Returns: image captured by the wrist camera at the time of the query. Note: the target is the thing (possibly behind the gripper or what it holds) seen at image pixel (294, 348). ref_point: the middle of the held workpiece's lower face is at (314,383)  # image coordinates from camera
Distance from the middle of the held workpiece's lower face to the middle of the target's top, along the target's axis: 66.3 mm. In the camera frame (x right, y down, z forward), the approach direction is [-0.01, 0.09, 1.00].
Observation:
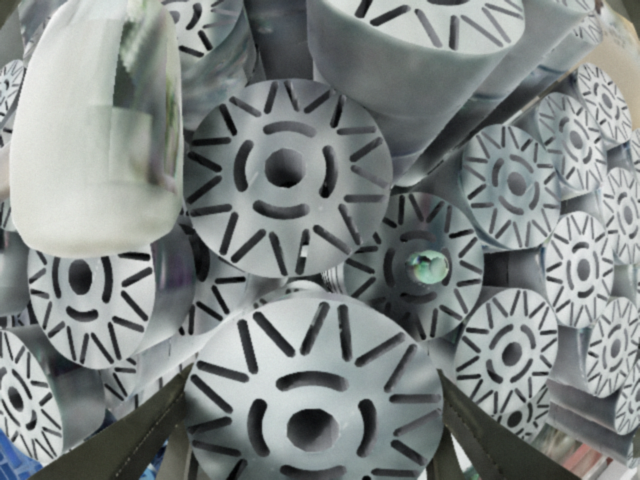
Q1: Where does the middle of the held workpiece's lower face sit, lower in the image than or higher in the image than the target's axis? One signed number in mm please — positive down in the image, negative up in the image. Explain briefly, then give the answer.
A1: Leading end at (314,383), target at (294,348)
Gap along the axis ≈ 66.3 mm
Pushed straight on, it lands at (314,344)
Its miss has a component of 4.3 px up in the image
Scale that way ≈ 1.59 px/mm
Offset = 4.3 / 1.59 = 2.7 mm
=> -2.7
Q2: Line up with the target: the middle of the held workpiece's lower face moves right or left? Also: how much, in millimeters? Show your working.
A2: Leading end at (314,383), target at (294,348)
Gap along the axis ≈ 66.3 mm
Pushed straight on, it lands at (314,344)
Its miss has a component of 20.2 px right
Scale that way ≈ 1.67 px/mm
Offset = 20.2 / 1.67 = 12.1 mm
=> 12.1 mm left
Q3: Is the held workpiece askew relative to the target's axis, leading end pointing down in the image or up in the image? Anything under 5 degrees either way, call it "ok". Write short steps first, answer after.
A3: Leading end at (314,383)
30 mm back along its center line: (313,415)
If it were straight, that would be at (314,417)
The difference has a component of 1.8 px up in the image
At about 2.8 px/mm, that's 1.8 / 2.8 = 0.6 mm
Its tail end leans asin(0.6 / 30) = 1° that way, so its leading end points down in the image
=> ok
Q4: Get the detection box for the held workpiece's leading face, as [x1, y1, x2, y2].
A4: [223, 290, 407, 460]
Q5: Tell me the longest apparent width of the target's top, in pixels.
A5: 122
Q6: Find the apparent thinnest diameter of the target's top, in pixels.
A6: 115
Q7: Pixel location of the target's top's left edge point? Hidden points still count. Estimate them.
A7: (234,346)
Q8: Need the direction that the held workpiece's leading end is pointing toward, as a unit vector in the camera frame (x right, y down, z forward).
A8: [0.00, 0.11, 0.99]
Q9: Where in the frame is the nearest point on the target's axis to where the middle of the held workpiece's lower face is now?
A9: (284,389)
